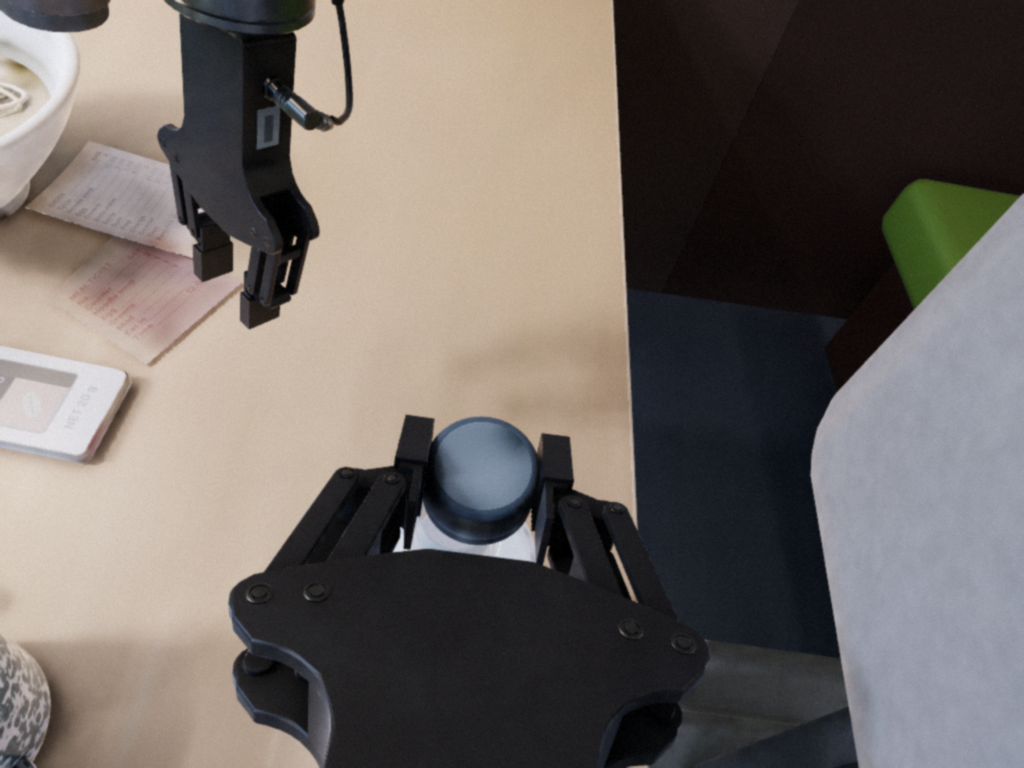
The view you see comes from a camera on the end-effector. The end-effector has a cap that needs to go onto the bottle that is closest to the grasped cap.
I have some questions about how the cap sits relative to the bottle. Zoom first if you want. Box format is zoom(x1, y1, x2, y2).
zoom(380, 410, 600, 630)
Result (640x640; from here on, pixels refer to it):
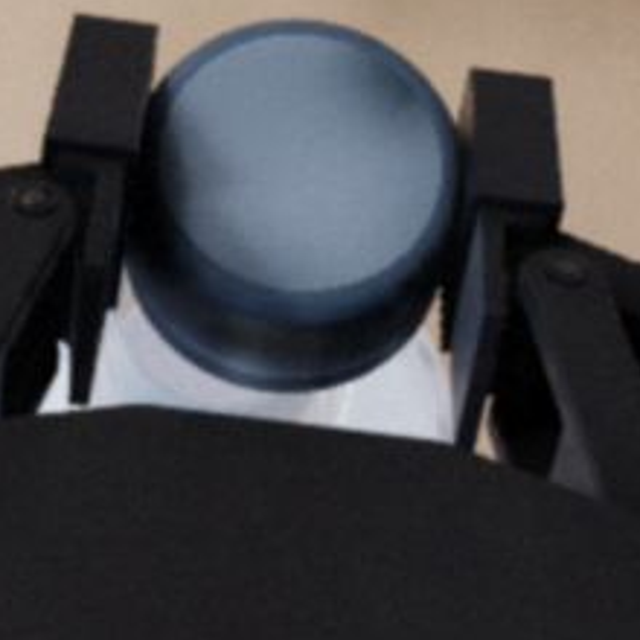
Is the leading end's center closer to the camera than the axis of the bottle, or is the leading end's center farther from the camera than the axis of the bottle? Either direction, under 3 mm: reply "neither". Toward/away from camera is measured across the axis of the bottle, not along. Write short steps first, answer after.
Leading end at [284, 241], bottle at [223, 306]
Gap along the axis ≈ 30.7 mm
Pushed straight on, it lands at [251, 367]
Its miss has a component of 52.7 px closer to the camera
Scale that way ≈ 8.63 px/mm
Offset = 52.7 / 8.63 = 6.1 mm
Final answer: closer
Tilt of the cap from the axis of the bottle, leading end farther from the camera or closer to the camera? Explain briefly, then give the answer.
Leading end at [284, 241]
10 mm back along its center line: [293, 195]
If it were straight, that would be at [297, 193]
The difference has a component of 3.0 px closer to the camera
At about 9.73 px/mm, that's 3.0 / 9.73 = 0.3 mm
Its rear end leans asin(0.3 / 10) = 2° that way, so its leading end points farther from the camera
Final answer: farther
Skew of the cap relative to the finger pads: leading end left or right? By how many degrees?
0°
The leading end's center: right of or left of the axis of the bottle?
right
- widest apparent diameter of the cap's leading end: 322 px
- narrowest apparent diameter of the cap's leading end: 294 px
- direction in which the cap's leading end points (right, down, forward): [-0.12, 0.54, 0.83]
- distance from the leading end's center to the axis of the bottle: 7.6 mm
